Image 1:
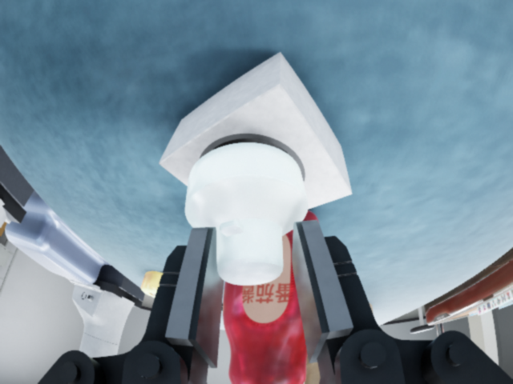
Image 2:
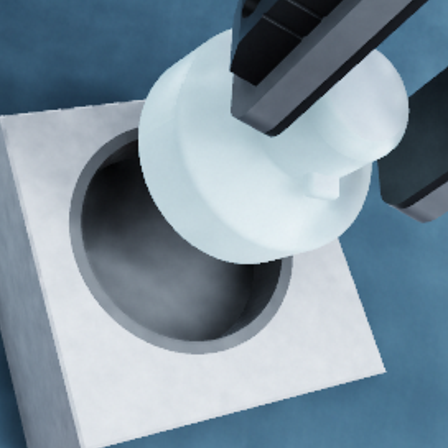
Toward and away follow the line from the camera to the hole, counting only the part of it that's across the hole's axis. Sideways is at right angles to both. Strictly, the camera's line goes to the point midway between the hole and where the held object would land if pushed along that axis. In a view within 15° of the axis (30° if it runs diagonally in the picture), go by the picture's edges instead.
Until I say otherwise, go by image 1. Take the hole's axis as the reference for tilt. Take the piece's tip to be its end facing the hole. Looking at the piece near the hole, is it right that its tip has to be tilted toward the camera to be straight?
No
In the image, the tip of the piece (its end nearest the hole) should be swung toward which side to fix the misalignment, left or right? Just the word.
right
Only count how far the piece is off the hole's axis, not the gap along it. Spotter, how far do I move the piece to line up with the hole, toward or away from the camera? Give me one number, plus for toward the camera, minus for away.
-11.9 mm
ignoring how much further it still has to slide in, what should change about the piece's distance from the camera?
make it farther
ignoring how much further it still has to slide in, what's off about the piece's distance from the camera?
it's too close
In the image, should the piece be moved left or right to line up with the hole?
Right
